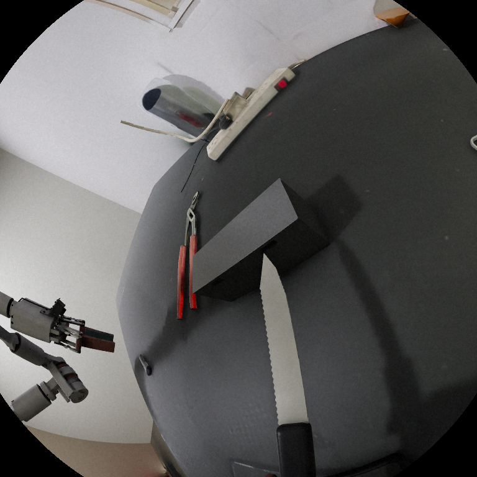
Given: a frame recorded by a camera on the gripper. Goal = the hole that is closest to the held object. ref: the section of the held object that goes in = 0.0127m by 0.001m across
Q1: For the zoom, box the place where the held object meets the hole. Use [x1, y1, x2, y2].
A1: [210, 220, 310, 320]
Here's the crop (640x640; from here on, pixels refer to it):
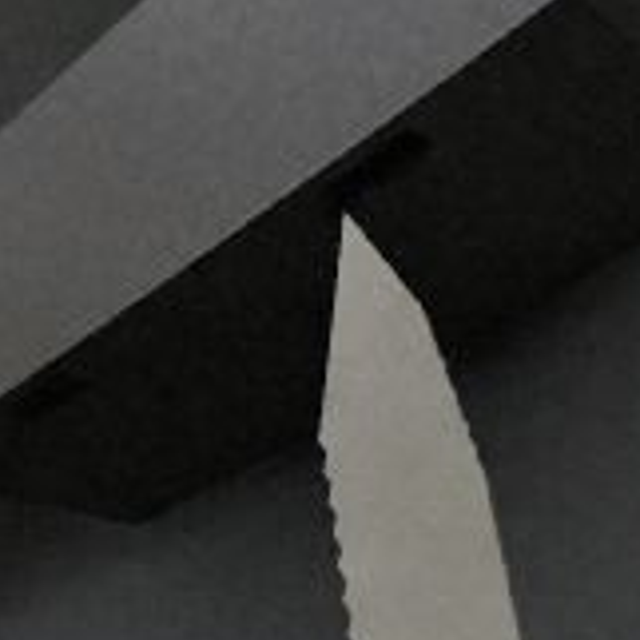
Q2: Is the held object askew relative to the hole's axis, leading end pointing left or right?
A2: right
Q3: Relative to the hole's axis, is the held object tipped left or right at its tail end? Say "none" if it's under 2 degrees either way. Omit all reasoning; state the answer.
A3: none
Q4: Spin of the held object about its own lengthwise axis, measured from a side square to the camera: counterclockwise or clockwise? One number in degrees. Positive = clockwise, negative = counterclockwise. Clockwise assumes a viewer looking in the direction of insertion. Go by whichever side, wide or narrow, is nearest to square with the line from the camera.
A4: -22
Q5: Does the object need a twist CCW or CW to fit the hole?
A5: It needs a 15° twist CCW.
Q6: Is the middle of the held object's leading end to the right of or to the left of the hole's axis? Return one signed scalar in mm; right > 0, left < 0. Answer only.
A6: -3.0
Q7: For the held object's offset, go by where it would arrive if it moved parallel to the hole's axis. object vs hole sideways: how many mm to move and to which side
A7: 3.0 mm, right
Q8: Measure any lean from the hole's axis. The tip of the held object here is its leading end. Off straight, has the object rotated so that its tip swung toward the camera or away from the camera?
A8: Away from the camera
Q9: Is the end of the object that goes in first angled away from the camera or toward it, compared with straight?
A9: away
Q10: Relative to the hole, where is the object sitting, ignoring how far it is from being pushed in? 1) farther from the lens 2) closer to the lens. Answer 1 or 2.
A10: 2
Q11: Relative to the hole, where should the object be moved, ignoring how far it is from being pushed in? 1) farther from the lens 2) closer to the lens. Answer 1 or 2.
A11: 1
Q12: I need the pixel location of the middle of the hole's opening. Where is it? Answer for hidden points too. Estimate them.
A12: [367, 179]
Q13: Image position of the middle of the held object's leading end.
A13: [347, 213]
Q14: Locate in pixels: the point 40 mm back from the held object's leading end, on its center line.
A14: [413, 558]
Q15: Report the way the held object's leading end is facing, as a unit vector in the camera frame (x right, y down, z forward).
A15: [-0.08, -0.74, 0.67]
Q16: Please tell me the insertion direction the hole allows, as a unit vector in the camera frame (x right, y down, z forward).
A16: [-0.12, -0.77, 0.63]
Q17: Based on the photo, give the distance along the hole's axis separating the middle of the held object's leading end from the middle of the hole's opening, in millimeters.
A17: 6.2 mm
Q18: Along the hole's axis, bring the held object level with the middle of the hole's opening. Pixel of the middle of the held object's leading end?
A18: [336, 168]
